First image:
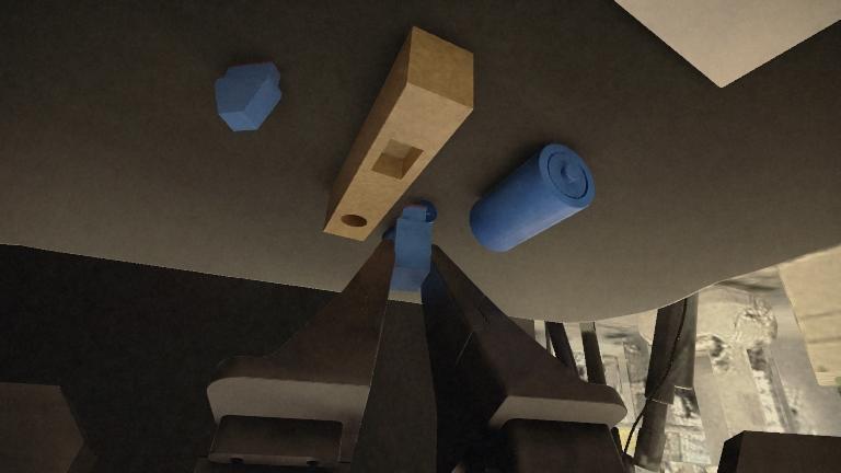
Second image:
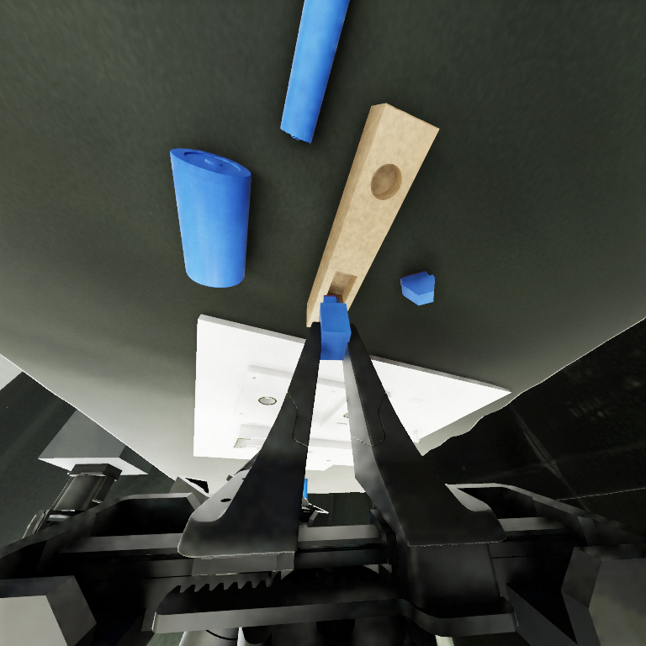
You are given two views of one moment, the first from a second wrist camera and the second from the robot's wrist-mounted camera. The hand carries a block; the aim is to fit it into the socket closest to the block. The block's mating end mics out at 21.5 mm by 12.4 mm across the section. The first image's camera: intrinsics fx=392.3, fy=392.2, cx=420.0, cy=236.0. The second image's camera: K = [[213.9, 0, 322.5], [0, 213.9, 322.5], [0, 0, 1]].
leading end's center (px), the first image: (411, 215)
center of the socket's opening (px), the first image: (396, 160)
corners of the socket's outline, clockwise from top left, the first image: (390, 138), (424, 150), (401, 179), (370, 170)
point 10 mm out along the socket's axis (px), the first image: (393, 181)
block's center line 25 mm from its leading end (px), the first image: (406, 276)
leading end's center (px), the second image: (329, 307)
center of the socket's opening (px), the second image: (340, 289)
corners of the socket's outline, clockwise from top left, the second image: (336, 270), (357, 276), (344, 305), (324, 300)
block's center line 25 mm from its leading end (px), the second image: (333, 344)
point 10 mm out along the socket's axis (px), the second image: (342, 298)
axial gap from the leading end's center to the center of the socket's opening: 22.0 mm
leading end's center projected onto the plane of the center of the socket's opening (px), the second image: (327, 284)
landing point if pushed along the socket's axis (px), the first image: (415, 168)
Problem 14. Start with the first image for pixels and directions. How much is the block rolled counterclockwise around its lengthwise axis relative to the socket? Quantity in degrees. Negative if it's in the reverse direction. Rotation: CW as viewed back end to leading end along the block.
13
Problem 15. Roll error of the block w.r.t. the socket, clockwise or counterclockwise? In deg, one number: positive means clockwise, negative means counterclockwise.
-13
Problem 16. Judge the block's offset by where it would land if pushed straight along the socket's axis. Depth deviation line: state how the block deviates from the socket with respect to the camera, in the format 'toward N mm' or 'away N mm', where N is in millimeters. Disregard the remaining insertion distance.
away 4.0 mm
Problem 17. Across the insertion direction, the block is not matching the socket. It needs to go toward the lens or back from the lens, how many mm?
Toward the lens, 4.0 mm.
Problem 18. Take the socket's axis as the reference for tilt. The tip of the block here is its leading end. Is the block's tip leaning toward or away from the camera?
It's leaning away from the camera.
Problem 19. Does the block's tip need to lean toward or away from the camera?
It needs to lean toward the camera.
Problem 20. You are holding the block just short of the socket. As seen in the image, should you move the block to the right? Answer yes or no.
No
